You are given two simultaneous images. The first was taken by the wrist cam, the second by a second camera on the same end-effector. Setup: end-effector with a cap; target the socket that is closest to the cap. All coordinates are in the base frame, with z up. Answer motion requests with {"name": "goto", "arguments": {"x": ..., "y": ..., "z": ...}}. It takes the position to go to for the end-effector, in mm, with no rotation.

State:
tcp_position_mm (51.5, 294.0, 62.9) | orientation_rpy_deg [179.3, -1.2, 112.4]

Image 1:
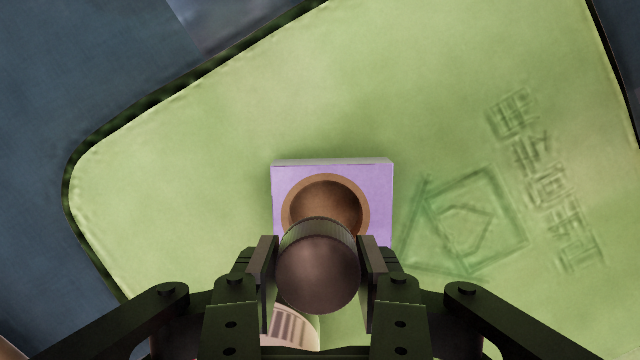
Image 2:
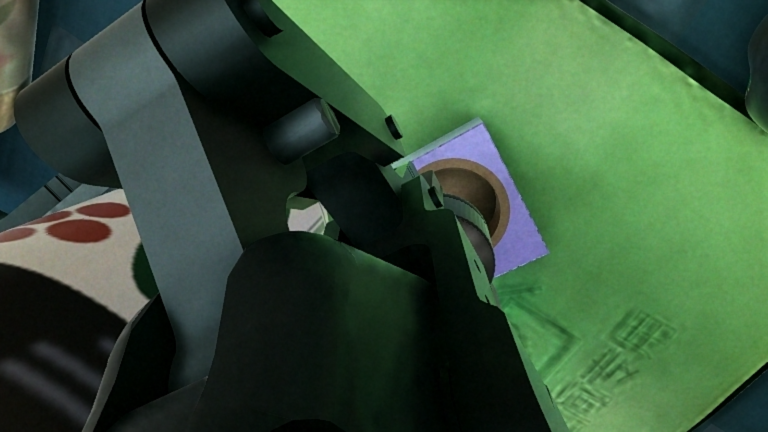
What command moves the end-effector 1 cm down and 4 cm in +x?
{"name": "goto", "arguments": {"x": 91.5, "y": 294.0, "z": 52.9}}
